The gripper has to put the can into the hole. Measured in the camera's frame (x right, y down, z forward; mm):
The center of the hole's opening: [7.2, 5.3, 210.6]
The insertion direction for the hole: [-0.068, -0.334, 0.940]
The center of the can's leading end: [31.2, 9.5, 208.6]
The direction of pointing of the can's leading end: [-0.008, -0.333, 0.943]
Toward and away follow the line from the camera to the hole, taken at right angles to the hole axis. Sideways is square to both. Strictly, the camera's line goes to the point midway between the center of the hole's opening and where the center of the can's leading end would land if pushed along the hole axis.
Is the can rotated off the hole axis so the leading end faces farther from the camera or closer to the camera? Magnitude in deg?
farther, 1 degree

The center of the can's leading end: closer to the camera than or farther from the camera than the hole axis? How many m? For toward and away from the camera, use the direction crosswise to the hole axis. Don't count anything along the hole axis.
farther, 0.0123 m

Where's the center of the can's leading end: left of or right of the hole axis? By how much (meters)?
right, 0.0206 m

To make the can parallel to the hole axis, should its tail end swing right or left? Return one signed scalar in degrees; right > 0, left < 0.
3
